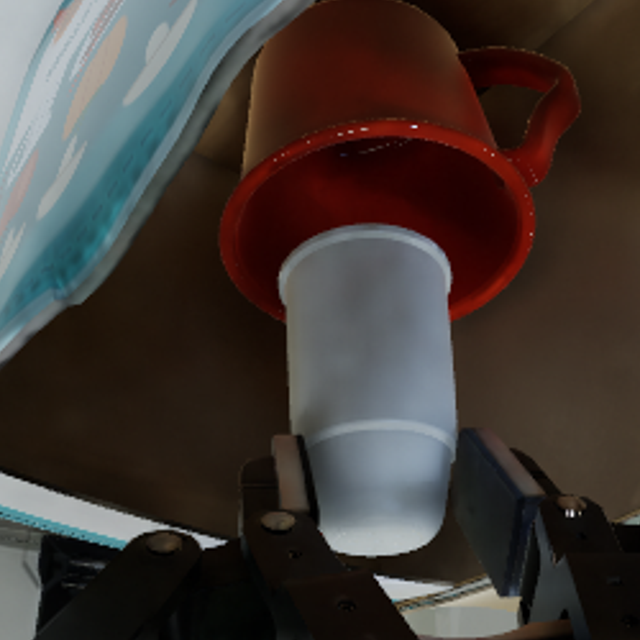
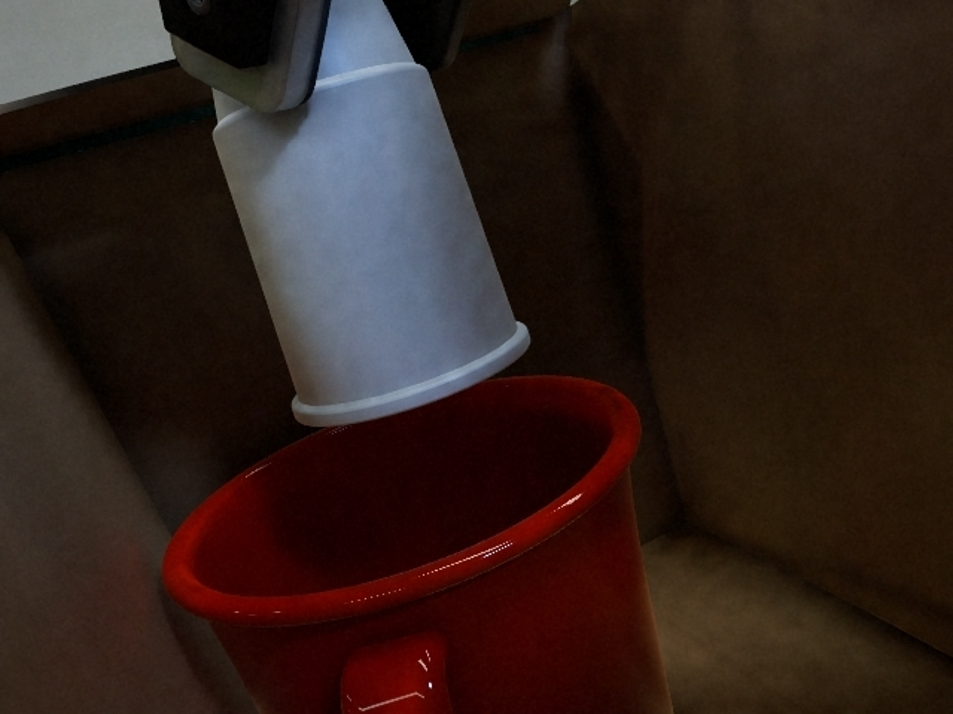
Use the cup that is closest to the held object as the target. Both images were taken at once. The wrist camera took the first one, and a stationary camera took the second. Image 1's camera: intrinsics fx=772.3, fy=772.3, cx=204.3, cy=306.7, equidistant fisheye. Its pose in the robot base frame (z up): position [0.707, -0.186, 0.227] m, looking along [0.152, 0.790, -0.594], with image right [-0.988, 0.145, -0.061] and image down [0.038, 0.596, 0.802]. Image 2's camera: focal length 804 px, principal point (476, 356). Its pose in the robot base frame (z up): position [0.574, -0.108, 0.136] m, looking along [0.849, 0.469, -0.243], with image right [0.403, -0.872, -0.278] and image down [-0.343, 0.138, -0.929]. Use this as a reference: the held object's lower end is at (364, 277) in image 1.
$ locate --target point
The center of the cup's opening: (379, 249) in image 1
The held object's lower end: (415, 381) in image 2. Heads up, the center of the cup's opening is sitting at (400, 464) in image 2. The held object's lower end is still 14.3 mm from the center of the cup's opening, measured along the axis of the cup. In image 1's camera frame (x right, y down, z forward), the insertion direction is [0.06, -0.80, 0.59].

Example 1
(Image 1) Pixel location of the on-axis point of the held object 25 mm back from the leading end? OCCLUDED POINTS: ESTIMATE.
(369, 358)

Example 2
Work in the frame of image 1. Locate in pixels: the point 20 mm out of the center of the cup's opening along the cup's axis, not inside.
(385, 306)

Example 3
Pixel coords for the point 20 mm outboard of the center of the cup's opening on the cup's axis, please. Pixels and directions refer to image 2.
(367, 366)

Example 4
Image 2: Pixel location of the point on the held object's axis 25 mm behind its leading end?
(372, 252)

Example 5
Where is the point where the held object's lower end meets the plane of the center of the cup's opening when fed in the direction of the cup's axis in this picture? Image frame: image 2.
(437, 450)

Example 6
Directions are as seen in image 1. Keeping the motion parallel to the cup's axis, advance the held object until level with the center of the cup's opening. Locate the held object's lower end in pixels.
(361, 236)

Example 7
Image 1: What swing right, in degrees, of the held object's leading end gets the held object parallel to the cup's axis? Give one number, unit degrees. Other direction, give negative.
-1

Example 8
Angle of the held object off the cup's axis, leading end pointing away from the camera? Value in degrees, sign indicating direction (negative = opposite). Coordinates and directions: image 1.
-1

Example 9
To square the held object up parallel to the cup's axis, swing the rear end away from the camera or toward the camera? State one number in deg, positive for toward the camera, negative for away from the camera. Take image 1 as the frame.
+1

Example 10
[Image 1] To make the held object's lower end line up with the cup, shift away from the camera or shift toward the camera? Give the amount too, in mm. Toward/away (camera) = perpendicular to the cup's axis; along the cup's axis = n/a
away, 6 mm
